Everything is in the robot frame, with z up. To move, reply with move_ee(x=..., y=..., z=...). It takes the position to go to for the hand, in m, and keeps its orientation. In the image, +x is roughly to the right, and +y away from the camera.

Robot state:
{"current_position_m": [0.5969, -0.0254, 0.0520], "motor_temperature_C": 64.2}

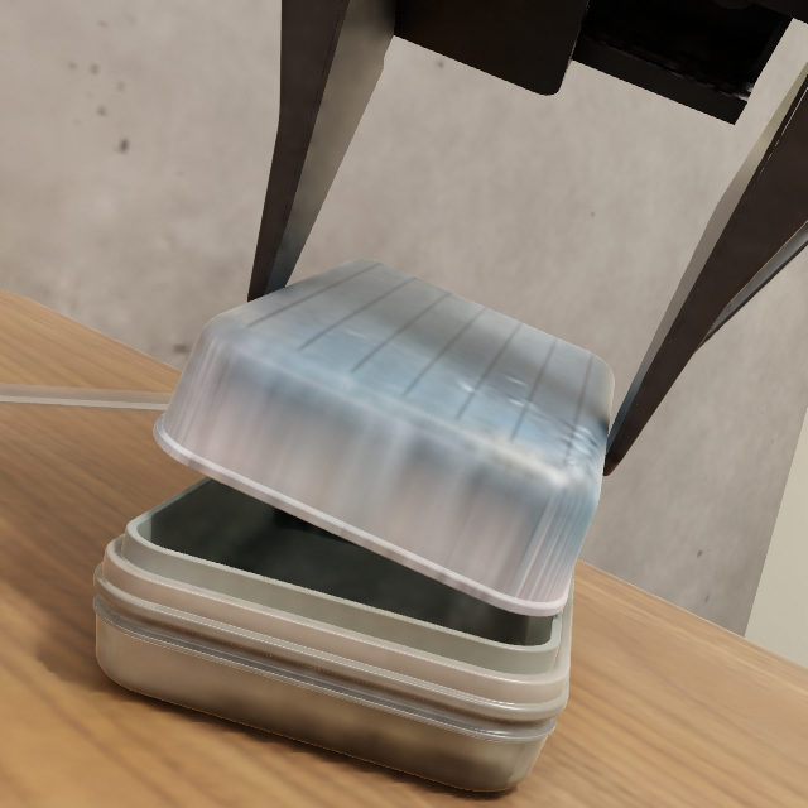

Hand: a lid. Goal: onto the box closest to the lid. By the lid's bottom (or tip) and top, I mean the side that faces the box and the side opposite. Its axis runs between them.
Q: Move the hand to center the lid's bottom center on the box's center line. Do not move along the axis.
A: move_ee(x=0.5954, y=-0.0400, z=0.0520)
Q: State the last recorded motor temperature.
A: 64.2 C
